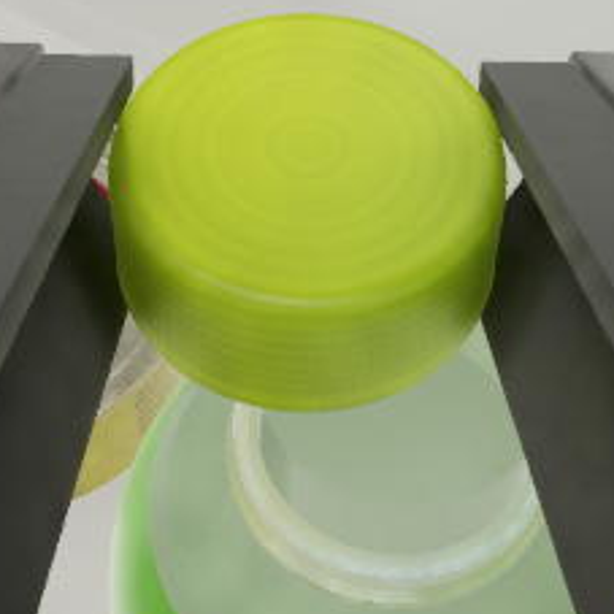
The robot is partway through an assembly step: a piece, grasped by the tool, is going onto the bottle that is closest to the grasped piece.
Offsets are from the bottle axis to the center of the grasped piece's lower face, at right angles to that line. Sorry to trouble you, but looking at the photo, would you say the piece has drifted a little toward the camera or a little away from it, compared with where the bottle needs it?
away

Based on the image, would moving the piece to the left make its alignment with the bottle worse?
Yes

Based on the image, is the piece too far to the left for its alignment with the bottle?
Yes

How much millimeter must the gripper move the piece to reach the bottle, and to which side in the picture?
9 mm to the right

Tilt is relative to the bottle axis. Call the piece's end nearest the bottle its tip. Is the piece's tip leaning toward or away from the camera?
It's leaning toward the camera.
